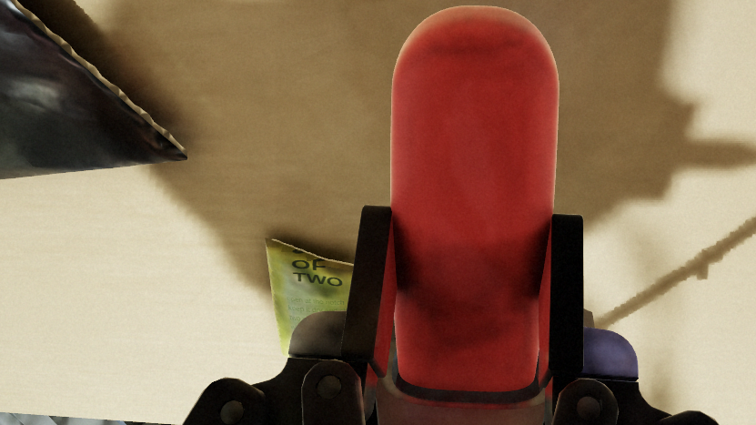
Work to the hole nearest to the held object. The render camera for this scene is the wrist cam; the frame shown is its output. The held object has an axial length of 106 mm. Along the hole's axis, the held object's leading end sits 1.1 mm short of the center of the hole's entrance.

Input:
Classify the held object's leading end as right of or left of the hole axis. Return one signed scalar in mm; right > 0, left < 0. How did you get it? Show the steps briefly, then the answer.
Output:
Leading end at (466, 365), hole at (468, 366)
Gap along the axis ≈ 1.1 mm
Pushed straight in, it lands at (466, 367)
Its miss has a component of 1.6 px left
Scale that way ≈ 3.21 px/mm
Offset = 1.6 / 3.21 = 0.5 mm
Answer: -0.5
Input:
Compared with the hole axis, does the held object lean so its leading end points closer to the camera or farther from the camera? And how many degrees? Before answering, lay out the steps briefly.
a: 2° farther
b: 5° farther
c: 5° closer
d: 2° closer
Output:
If it were straight, the held object would be seen about 33° from end-on
It's seen about 38° from end-on
Its back end leans 38 - 33 = 5° farther from the camera, so its leading end points closer to the camera
Answer: c
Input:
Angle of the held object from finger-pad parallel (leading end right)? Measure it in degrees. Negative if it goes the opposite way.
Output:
1
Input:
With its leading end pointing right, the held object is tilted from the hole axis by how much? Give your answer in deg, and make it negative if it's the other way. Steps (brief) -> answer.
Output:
Leading end at (466, 365)
50 mm back along its center line: (469, 240)
If it were straight, that would be at (471, 254)
The difference has a component of 2.5 px left
At about 4.0 px/mm, that's 2.5 / 4.0 = 0.6 mm
Its back end leans asin(0.6 / 50) = 1° that way, so its leading end points right
Answer: 1
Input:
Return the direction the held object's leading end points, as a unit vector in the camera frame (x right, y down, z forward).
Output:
[0.00, 0.76, 0.65]
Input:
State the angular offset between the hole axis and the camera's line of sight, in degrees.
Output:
33°
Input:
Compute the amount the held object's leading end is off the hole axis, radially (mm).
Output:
0.6 mm
